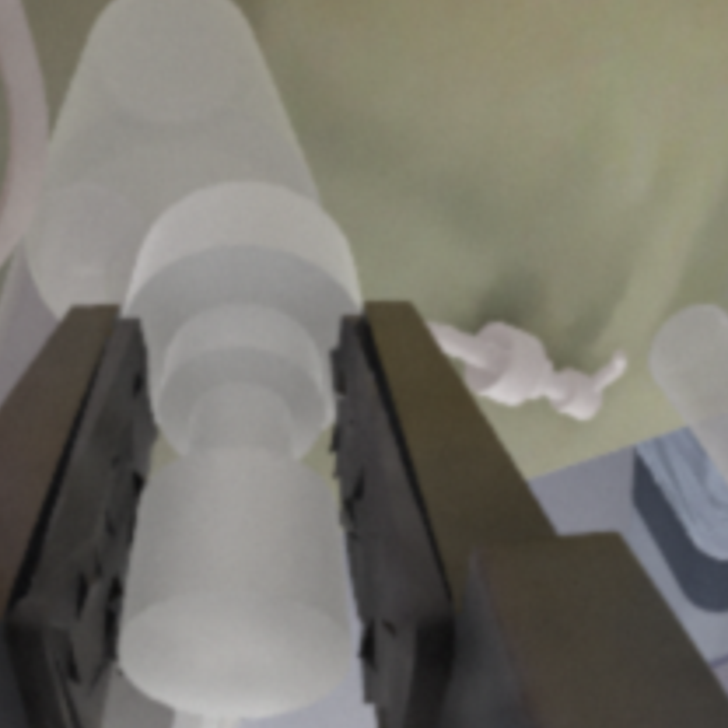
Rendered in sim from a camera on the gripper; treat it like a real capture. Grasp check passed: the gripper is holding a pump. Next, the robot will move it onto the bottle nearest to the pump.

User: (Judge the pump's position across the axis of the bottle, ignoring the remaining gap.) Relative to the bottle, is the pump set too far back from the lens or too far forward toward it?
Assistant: Too far forward toward the lens, 10 mm.

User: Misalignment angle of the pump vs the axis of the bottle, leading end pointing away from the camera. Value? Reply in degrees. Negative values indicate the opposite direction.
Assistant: -0.2

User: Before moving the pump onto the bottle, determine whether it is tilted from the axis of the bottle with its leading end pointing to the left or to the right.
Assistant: Right

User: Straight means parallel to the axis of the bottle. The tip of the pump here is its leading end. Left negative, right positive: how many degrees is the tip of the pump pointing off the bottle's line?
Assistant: 6.6°

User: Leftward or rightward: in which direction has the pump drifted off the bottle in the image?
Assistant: Rightward

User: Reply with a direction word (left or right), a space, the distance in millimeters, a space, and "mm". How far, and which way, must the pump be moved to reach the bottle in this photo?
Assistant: left 9 mm

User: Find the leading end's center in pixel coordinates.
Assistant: [245, 280]

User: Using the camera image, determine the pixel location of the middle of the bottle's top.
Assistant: [176, 287]

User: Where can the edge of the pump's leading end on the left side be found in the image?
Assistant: [137, 284]

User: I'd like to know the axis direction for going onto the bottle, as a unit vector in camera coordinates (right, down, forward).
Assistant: [-0.11, -0.58, 0.81]

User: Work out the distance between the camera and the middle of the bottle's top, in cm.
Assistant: 11.2 cm

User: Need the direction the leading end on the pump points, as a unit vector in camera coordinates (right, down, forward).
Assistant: [0.00, -0.59, 0.81]

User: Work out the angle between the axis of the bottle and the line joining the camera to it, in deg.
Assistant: 31.3°

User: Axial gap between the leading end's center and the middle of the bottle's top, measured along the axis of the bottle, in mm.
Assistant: 16 mm

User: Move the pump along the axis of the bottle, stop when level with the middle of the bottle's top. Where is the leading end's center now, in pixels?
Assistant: [234, 217]
